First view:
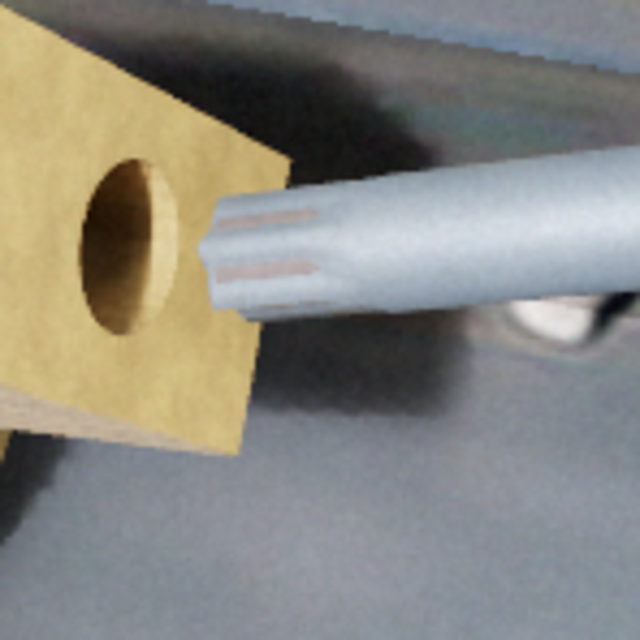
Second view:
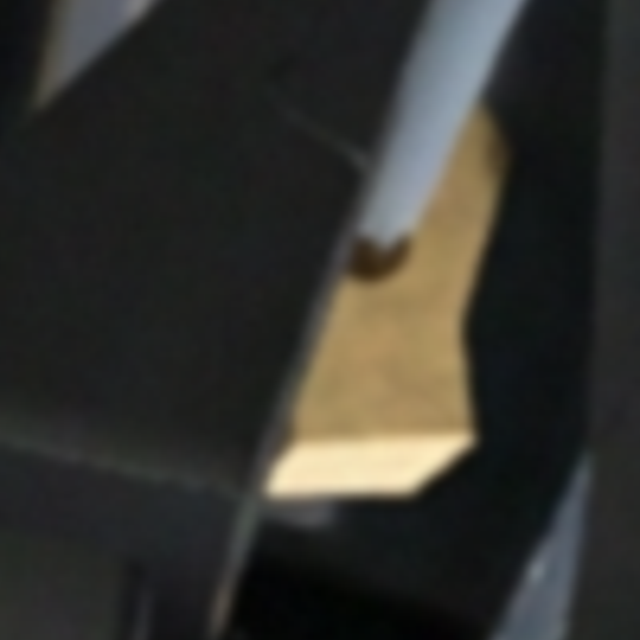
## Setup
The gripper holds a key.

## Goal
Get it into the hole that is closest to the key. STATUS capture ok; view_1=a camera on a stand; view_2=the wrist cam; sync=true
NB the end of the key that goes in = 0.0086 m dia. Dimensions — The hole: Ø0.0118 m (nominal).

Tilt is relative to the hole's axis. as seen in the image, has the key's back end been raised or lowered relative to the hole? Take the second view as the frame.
it's been lowered.
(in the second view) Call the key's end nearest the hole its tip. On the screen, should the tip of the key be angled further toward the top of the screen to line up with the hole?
No
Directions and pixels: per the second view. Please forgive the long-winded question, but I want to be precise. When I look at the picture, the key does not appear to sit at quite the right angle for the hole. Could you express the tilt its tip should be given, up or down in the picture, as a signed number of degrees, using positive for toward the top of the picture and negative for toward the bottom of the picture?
-4.1°
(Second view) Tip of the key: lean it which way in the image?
Left
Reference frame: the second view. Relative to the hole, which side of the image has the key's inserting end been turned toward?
Right
